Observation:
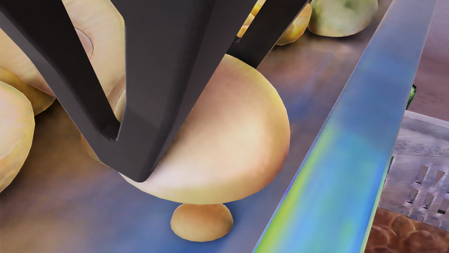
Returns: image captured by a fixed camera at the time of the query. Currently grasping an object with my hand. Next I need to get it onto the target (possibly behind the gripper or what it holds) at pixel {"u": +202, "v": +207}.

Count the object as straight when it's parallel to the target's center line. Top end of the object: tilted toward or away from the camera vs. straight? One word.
toward
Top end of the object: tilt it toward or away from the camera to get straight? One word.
away
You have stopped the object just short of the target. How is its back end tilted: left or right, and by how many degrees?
Right, 1.5°
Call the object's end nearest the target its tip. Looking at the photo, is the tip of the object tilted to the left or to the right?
To the left.
